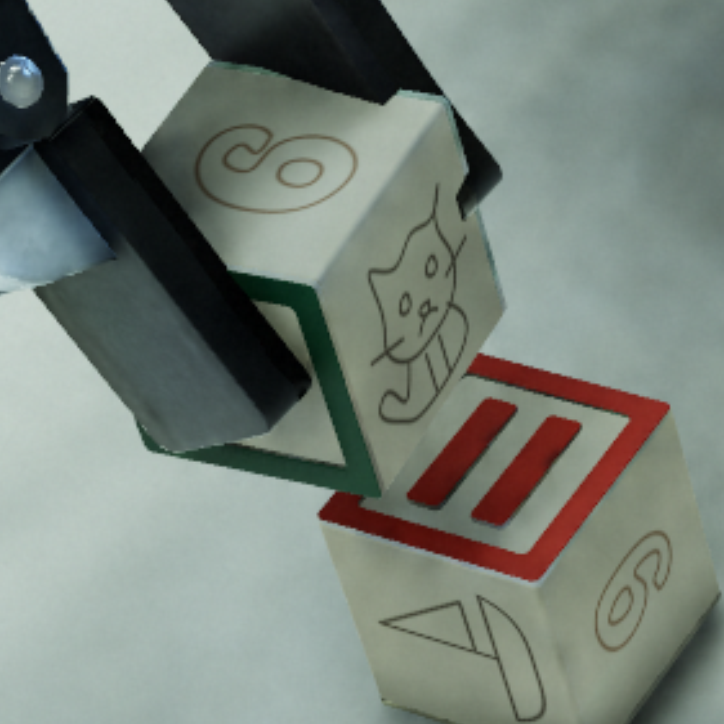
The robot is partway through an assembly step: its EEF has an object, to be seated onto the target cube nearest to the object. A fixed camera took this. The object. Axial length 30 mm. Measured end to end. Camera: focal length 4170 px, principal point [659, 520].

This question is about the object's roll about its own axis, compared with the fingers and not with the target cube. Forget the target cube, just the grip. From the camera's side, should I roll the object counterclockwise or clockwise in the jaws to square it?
clockwise
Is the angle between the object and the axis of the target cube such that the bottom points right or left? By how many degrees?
Left, 1 degree
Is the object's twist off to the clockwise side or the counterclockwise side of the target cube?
counterclockwise
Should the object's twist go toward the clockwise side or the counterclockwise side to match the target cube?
clockwise
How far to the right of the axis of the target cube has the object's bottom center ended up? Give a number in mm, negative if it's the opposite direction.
-14.3
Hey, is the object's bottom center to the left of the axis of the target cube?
Yes
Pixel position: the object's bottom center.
[328, 380]
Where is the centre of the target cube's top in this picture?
[493, 458]
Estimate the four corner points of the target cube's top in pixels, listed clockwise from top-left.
[452, 342], [674, 400], [537, 582], [311, 516]
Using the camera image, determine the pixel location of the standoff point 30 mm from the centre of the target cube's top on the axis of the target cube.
[428, 255]
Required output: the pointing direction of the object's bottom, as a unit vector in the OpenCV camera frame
[0.18, 0.70, 0.69]
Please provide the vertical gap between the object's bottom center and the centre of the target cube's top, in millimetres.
15.9 mm
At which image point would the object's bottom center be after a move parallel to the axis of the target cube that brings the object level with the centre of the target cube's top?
[364, 484]
